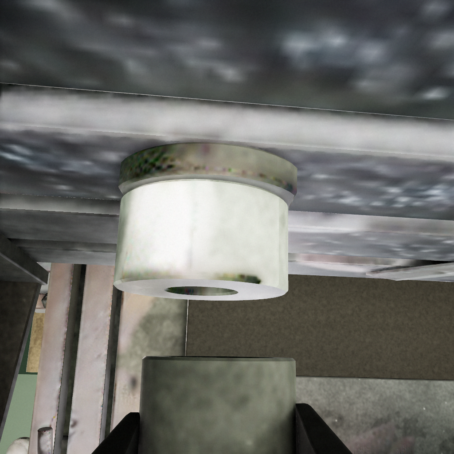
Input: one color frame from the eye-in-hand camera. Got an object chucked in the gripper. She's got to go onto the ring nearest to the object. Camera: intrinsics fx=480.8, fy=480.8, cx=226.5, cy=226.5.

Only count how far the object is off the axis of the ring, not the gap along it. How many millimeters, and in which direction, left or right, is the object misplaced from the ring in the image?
5 mm, right
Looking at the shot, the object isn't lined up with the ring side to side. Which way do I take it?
Left
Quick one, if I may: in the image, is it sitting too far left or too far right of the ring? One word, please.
right
